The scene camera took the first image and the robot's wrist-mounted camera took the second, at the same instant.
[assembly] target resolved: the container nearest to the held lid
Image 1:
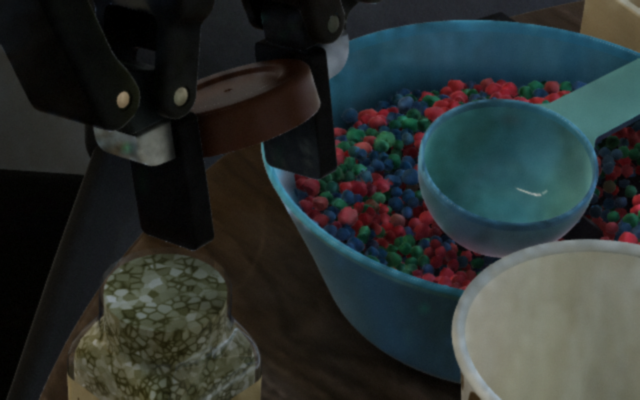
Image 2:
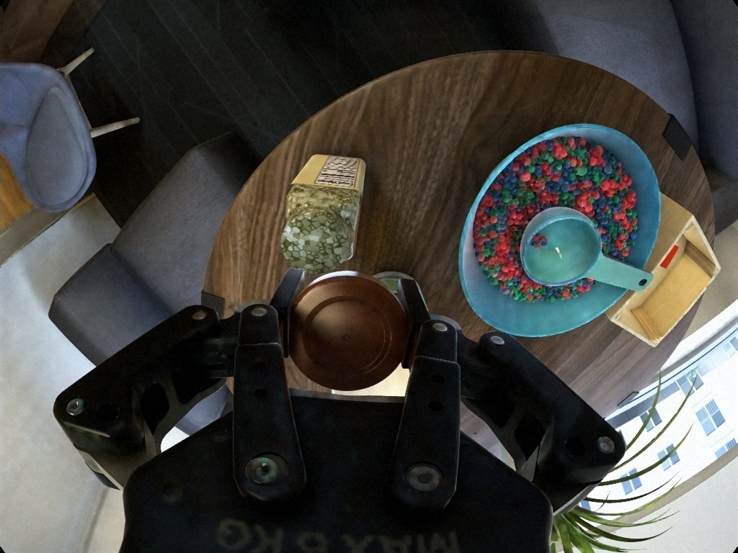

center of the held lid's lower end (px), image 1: (240, 128)
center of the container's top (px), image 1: (165, 287)
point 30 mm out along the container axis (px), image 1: (165, 198)
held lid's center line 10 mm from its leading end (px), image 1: (229, 93)
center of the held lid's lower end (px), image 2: (347, 327)
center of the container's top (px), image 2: (312, 247)
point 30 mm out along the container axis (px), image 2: (300, 284)
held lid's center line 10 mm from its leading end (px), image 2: (346, 336)
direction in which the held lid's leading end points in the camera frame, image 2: [-0.04, -0.16, 0.99]
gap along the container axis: 45 mm
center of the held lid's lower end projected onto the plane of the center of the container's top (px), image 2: (354, 263)
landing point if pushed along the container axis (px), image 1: (236, 264)
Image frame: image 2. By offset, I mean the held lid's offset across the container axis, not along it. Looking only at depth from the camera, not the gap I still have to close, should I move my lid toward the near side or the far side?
Toward the near side.
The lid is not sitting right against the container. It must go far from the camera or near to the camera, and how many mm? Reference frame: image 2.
Near to the camera, by 4 mm.
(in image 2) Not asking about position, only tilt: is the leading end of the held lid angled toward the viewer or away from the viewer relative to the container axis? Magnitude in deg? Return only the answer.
26° away
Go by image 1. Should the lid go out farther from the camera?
No
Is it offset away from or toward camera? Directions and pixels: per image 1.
Away
